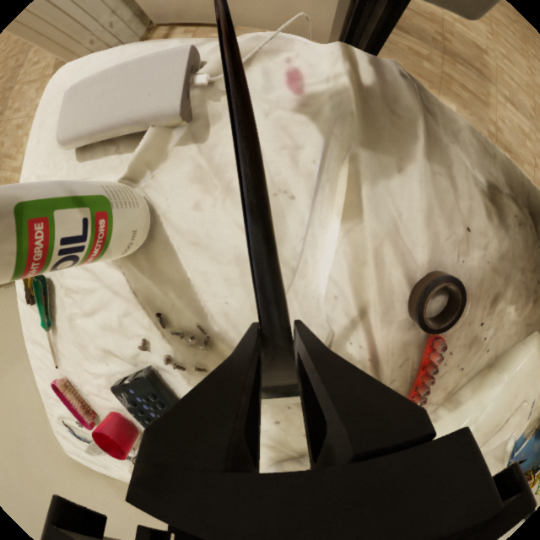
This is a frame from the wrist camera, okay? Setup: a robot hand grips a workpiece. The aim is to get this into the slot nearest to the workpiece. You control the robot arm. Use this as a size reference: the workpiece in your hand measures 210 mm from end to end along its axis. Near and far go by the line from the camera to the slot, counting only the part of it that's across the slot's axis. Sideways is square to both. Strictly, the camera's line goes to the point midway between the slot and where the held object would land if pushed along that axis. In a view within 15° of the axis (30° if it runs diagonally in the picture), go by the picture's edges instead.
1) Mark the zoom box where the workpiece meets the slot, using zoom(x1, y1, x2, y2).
zoom(180, 240, 350, 410)
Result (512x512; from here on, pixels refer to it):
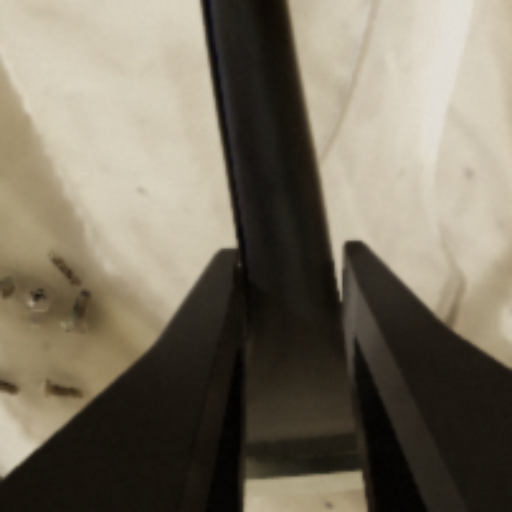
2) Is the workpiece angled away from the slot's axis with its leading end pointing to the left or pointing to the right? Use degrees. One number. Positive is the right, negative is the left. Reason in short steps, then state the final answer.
Leading end at [321, 450]
50 mm back along its center line: [309, 385]
If it were straight, that would be at [291, 389]
The difference has a component of 18.2 px to the right
At about 5.03 px/mm, that's 18.2 / 5.03 = 3.6 mm
Its tail end leans asin(3.6 / 50) = 4° that way, so its leading end points to the left
So: -4
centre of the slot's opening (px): [334, 448]
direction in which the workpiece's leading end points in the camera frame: [0.11, 0.68, 0.72]
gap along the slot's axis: 1.5 mm
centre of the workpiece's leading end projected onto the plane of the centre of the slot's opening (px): [322, 452]
